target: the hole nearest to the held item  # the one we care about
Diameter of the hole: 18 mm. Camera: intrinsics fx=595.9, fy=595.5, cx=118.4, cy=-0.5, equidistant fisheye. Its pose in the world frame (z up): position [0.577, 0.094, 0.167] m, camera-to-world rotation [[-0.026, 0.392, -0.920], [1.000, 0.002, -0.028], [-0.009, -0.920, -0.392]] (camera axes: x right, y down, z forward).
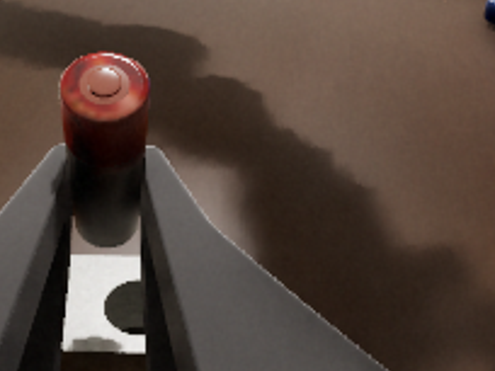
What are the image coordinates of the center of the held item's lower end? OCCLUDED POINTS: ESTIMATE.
(106, 220)

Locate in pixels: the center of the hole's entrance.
(140, 306)

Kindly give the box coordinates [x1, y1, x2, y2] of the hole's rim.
[103, 279, 177, 335]

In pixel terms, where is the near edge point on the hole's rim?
(141, 335)

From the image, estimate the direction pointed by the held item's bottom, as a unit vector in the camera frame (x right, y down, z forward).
[-0.01, 0.72, 0.69]

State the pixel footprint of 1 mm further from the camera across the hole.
3.1

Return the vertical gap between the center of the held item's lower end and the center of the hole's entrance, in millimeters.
27.9

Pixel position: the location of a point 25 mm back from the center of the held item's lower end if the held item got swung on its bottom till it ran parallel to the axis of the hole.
(104, 128)

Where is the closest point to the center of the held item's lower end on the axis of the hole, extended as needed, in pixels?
(142, 229)

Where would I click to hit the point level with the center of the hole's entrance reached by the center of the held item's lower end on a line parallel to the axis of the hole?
(109, 297)

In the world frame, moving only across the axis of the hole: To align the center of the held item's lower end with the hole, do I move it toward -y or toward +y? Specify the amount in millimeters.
7.8 mm +y

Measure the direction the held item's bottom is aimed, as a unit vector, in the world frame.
[-0.36, -0.03, -0.93]

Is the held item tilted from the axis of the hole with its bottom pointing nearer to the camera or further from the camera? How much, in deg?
21° further

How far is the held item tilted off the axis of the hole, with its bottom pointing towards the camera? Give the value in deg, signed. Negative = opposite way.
-21

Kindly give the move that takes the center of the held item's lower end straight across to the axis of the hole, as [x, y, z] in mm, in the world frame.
[2.8, 7.8, 0.0]
